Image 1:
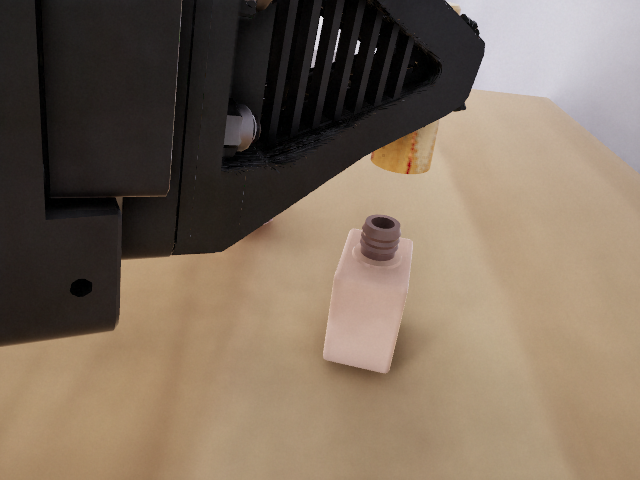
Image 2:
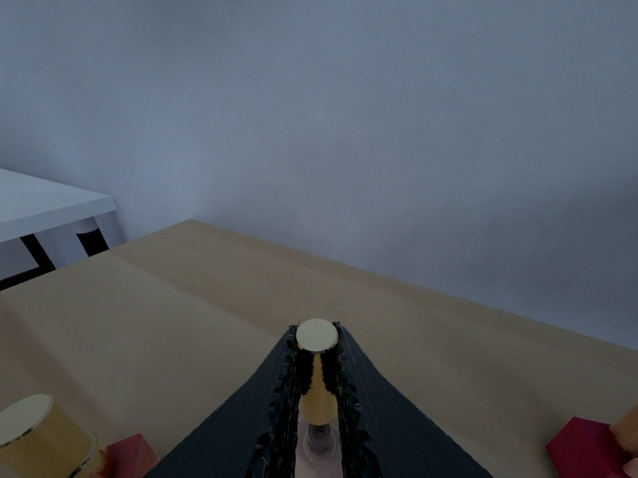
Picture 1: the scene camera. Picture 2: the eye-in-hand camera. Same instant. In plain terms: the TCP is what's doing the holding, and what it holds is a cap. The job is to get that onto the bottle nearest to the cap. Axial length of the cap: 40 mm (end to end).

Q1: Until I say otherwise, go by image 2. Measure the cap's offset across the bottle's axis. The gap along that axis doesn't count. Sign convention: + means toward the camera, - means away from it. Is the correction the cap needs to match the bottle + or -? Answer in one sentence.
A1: The correction is +.

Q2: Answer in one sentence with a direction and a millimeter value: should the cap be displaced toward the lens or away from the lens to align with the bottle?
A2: It should be displaced 2.0 mm toward the lens.

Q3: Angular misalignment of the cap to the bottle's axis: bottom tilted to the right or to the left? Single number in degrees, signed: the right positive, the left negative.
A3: 0.9

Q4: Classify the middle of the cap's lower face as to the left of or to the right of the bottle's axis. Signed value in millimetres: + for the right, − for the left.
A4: -0.1
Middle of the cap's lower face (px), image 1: (400, 162)
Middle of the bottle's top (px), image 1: (383, 222)
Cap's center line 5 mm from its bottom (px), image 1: (403, 144)
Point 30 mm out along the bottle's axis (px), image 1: (402, 119)
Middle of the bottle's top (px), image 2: (319, 430)
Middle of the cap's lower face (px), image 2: (318, 402)
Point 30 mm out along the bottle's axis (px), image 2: (319, 390)
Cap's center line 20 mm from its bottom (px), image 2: (317, 371)
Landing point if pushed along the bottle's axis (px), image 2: (319, 425)
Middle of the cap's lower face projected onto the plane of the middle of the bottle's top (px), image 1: (388, 221)

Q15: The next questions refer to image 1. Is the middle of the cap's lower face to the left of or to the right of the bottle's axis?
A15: Right
